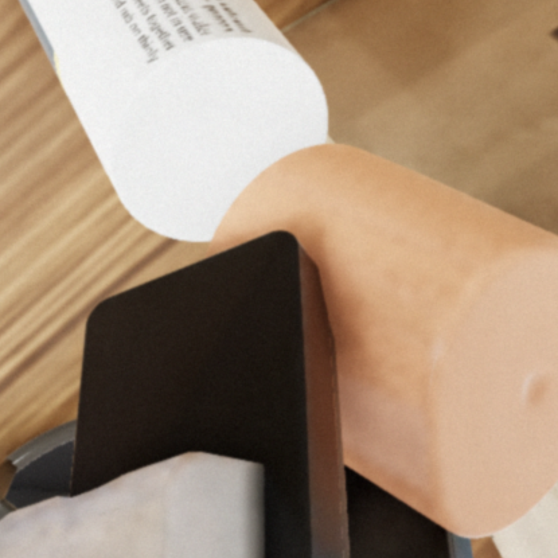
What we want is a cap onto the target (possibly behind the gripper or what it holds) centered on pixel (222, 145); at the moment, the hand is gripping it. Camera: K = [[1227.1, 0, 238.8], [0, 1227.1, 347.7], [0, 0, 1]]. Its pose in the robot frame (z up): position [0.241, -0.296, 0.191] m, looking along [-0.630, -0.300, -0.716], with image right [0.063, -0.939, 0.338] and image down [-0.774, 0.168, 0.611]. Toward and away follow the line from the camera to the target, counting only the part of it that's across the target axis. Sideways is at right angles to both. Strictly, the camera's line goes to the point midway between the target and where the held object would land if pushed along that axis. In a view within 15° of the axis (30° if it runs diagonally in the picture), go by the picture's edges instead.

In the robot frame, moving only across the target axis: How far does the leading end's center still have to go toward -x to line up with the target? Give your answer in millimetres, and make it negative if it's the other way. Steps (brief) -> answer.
Move to the right ≈ 0.3 mm, along [0.53, -0.85, 0.00]
Move further from the camera ≈ 0.1 mm, along [-0.85, -0.53, 0.00]
x: 0.3 × 0.53 + 0.1 × -0.85 = 0.1 mm
=> -0.1

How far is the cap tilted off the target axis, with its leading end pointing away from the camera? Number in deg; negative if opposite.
2

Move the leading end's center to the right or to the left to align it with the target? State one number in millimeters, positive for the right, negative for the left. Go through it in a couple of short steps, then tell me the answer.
Leading end at [307, 278], target at [222, 145]
Gap along the axis ≈ 26.9 mm
Pushed straight on, it lands at [219, 146]
Its miss has a component of 2.7 px to the left
Scale that way ≈ 8.63 px/mm
Offset = 2.7 / 8.63 = 0.3 mm
=> 0.3

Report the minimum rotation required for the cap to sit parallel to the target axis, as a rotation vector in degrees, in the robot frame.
[-17, -13, 0]

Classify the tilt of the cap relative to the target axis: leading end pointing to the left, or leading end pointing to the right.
left

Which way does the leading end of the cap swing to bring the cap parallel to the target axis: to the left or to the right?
right

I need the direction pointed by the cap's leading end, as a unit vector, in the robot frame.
[-0.22, 0.29, -0.93]

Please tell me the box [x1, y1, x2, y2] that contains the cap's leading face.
[194, 142, 407, 405]

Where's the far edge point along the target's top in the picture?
[271, 220]

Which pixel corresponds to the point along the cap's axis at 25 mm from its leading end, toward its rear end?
[493, 368]

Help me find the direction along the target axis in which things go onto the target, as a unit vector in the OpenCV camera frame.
[-0.34, -0.61, 0.72]

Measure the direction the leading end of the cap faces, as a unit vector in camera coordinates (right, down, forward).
[-0.60, -0.35, 0.72]

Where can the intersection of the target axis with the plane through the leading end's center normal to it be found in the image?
[310, 277]
